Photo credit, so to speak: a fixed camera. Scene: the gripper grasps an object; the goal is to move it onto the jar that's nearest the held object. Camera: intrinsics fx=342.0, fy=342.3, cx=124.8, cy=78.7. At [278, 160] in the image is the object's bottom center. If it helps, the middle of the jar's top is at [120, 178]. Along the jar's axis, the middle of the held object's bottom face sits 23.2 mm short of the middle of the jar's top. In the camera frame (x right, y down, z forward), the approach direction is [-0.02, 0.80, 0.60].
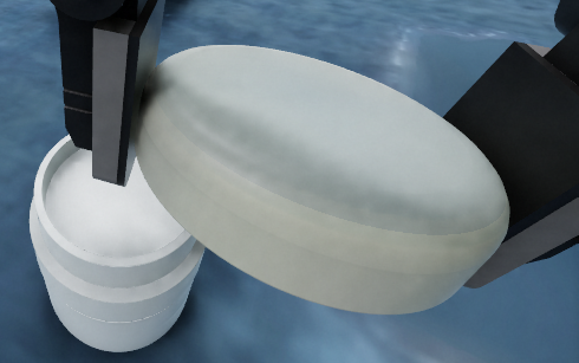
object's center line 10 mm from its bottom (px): [296, 116]
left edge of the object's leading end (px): [138, 122]
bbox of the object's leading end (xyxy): [134, 89, 464, 316]
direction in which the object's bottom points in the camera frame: [-0.13, 0.88, 0.45]
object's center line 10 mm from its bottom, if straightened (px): [294, 122]

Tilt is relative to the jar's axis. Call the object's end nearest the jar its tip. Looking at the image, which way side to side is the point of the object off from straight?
Left

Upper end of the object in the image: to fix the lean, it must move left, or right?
left

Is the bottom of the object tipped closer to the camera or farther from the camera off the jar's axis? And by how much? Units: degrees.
closer, 11 degrees

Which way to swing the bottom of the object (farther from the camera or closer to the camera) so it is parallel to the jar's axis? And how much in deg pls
farther, 11 degrees

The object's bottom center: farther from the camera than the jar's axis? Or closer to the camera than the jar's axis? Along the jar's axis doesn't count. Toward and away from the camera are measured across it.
closer

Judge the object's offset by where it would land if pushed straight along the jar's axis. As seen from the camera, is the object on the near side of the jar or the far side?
near

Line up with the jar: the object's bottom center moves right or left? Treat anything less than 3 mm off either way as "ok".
left

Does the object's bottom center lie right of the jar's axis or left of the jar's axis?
right
